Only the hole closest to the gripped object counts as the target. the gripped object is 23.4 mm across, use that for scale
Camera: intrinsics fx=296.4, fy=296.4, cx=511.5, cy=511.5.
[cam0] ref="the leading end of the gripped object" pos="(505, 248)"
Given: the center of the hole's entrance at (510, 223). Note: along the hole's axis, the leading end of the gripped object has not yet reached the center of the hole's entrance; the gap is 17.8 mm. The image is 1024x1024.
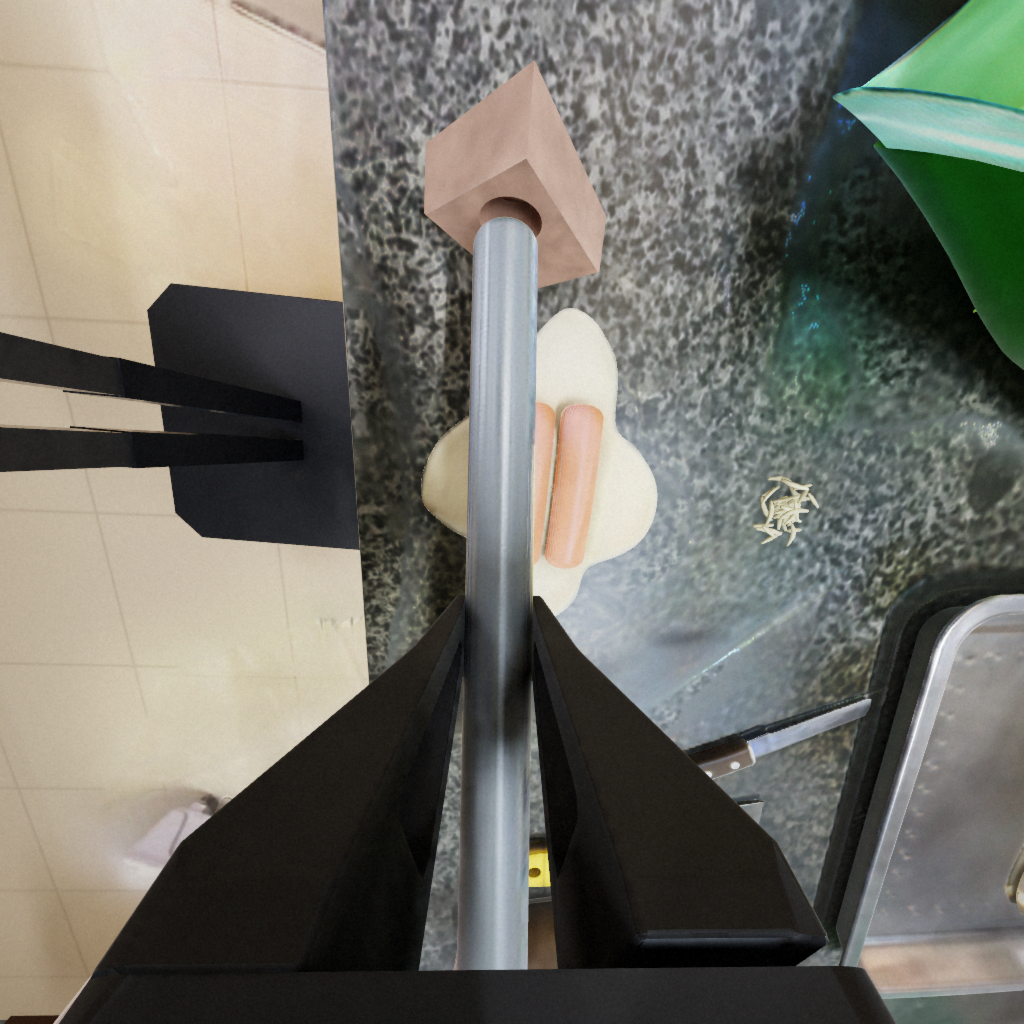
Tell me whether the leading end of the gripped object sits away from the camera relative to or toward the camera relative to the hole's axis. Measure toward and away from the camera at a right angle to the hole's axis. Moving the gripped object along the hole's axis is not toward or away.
toward

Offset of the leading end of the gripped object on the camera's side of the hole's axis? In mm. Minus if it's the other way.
15.2

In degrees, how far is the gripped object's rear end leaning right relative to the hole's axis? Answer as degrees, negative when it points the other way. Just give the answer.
3

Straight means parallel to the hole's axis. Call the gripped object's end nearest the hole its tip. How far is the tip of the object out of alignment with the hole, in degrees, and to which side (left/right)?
3 degrees, left

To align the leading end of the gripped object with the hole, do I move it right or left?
right

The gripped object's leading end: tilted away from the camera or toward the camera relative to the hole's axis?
away

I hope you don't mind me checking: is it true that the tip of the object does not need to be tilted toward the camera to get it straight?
No

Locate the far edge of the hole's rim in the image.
(508, 244)

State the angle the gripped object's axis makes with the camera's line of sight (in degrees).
46

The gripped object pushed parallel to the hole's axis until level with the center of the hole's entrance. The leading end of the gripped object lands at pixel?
(509, 190)

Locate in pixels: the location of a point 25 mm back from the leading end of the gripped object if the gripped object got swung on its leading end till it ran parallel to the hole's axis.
(500, 324)
